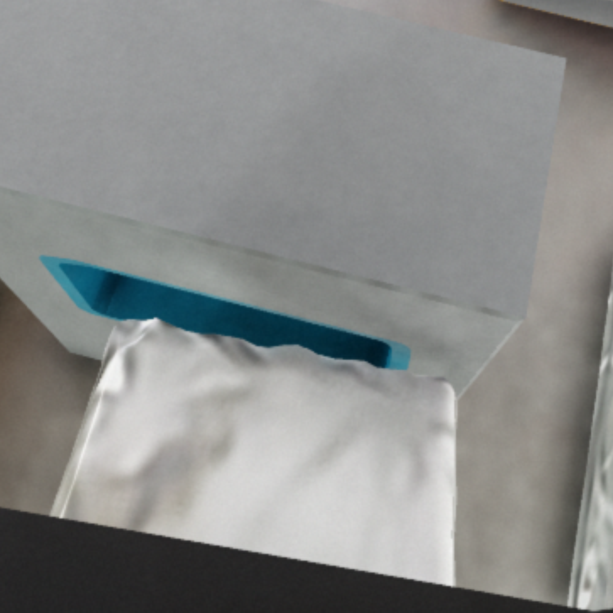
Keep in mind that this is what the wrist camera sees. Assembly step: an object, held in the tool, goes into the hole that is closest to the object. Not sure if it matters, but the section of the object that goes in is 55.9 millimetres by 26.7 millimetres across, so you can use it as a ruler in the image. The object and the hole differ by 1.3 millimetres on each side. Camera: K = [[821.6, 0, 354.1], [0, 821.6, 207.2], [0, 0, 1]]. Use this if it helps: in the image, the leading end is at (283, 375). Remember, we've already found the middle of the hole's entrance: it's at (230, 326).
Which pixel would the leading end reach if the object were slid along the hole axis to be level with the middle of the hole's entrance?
(295, 335)

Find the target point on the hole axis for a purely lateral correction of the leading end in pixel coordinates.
(217, 365)

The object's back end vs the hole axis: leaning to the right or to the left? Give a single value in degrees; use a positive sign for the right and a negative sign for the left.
4

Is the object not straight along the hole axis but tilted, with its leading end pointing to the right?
No

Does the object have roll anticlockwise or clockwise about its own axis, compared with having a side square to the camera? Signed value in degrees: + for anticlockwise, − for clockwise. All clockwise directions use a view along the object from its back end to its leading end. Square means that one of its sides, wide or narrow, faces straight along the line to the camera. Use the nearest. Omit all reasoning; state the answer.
-4

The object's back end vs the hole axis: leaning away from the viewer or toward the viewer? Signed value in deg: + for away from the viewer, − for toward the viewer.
-18

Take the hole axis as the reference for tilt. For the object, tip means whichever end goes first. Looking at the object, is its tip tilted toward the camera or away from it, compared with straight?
away

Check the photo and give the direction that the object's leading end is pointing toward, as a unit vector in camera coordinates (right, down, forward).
[0.10, -0.73, 0.68]

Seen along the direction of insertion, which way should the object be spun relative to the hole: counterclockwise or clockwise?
It should be spun counterclockwise.

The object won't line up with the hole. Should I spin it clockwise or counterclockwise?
Spin it 6° counterclockwise.

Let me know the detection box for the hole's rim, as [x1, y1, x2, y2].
[52, 257, 397, 385]

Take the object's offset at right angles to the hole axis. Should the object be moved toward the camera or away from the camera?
away from the camera

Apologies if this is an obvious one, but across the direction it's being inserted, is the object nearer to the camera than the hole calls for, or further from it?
nearer

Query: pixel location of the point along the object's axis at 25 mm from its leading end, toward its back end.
(257, 521)

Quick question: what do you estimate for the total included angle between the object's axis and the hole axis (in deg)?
19°
